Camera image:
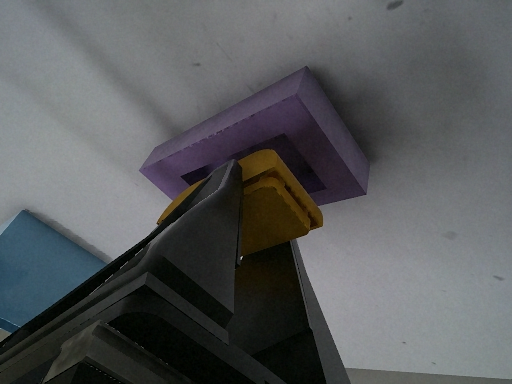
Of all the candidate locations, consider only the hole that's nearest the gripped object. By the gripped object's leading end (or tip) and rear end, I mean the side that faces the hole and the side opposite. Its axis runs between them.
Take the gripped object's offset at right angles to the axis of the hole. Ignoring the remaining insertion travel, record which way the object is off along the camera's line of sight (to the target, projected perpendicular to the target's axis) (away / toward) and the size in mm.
Toward, 1.5 mm

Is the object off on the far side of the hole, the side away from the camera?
No

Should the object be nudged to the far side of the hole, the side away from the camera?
Yes

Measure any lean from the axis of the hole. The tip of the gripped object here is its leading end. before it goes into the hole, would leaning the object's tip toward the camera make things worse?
no

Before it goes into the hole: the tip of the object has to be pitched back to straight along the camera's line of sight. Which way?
Toward the lens

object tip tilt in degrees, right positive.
-2.1

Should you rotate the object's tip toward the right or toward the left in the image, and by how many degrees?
Toward the right, 2.1°
